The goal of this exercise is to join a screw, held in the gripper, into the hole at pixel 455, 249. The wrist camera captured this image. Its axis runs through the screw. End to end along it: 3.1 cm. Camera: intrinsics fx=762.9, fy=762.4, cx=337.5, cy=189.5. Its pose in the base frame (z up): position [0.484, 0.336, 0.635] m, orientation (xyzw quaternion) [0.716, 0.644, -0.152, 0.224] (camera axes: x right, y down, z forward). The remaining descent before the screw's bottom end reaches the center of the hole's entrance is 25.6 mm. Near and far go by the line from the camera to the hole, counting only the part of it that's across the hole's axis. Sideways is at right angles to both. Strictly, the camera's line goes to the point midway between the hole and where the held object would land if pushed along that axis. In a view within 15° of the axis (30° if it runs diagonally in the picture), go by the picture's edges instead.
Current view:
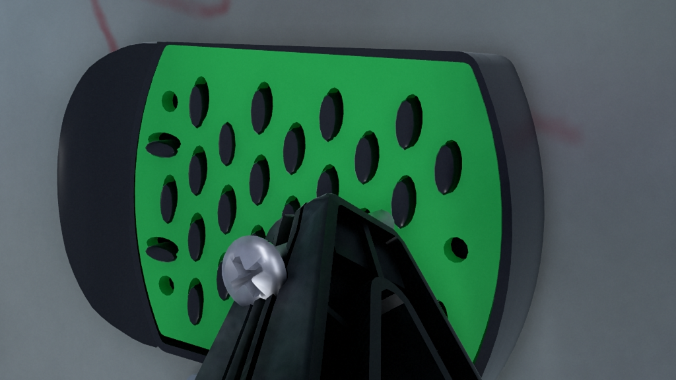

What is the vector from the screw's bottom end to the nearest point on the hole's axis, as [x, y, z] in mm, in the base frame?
[8.6, -0.5, 0.0]

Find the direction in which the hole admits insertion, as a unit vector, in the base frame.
[0.00, 0.00, -1.00]

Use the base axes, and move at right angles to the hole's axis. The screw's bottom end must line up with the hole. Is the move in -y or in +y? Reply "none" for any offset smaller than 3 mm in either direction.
none

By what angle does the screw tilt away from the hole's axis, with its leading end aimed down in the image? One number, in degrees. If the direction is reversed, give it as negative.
-1

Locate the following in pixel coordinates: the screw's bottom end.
(381, 223)

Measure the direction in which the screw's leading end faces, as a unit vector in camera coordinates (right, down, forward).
[0.49, -0.14, 0.86]

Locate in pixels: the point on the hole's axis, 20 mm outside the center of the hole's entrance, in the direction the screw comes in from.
(403, 276)

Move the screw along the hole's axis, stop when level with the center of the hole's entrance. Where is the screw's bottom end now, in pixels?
(453, 198)

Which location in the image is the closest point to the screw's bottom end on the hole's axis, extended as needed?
(385, 285)
